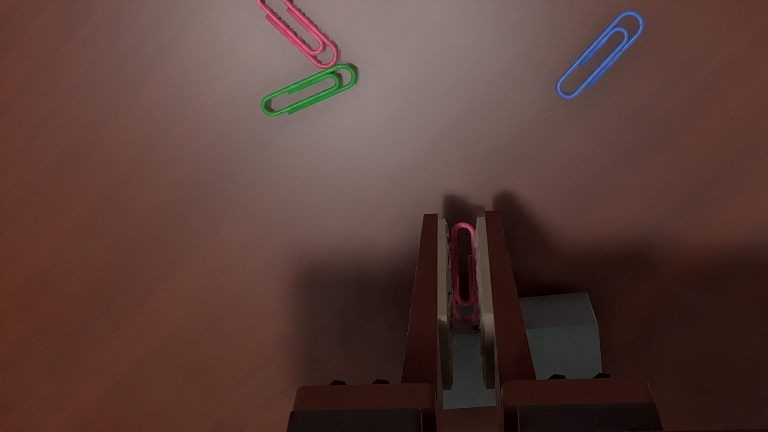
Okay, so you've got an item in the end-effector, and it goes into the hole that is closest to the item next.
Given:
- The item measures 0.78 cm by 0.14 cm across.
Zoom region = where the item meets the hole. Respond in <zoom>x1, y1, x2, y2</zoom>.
<zoom>370, 210, 520, 360</zoom>
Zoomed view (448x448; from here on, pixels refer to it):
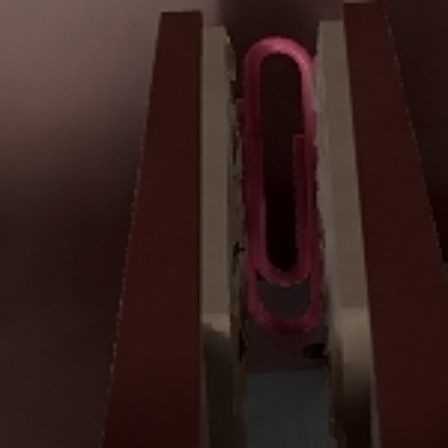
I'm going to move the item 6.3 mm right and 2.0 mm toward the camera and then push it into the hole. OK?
No. Swing the item's rear end 4 degrees left, pivoting on its leading end. Twist it 15 degrees counterclockwise, as seen from its rear end. Then make that move, and guide it straight in.
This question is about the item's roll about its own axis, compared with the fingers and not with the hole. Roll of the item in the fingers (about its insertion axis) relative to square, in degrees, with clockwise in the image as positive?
17°
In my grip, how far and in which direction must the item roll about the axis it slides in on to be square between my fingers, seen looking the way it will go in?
17° counterclockwise
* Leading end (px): (286, 334)
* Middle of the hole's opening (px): (359, 347)
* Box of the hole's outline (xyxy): [305, 336, 413, 358]
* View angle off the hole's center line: 67 degrees
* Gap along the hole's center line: 1.1 mm
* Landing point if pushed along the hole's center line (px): (287, 345)
